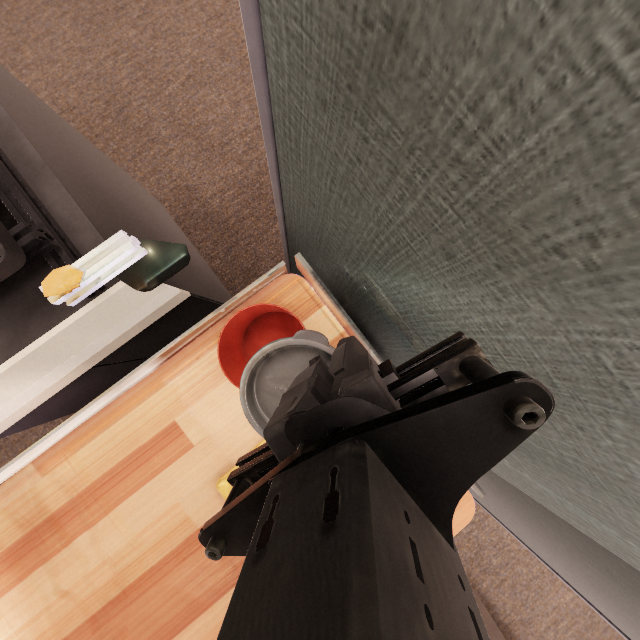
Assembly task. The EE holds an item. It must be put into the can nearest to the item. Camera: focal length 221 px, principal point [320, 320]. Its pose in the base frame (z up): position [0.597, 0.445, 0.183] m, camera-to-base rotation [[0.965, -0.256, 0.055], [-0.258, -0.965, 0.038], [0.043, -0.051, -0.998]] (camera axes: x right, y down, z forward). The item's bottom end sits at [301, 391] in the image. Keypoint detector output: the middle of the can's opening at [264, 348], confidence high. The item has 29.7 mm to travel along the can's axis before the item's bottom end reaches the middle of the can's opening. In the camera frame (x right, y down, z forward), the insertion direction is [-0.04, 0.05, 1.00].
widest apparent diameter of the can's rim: 91 px
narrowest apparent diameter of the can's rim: 88 px
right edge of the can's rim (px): [308, 348]
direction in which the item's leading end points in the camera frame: [0.09, -0.18, 0.98]
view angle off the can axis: 12 degrees
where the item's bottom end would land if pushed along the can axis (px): [303, 379]
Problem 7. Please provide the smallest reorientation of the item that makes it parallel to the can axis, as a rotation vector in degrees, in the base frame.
[-11, 11, 0]
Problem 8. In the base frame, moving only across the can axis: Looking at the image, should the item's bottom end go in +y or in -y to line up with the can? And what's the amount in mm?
28 mm +y
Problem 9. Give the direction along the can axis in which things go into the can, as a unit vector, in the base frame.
[0.00, 0.00, -1.00]
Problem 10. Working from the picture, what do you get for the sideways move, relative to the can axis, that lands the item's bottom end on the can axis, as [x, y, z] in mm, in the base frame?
[-20.7, 27.8, 0.0]
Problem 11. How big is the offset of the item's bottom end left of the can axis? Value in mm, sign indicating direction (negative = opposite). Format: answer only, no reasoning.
-27
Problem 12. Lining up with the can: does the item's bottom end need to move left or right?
left
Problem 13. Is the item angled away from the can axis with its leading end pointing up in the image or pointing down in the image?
up
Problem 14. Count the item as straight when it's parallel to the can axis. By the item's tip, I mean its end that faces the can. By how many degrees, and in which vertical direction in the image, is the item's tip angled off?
13° up
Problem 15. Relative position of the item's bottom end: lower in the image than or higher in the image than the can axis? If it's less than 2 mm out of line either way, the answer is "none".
lower
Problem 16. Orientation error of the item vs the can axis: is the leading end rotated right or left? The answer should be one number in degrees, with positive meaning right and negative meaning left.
8
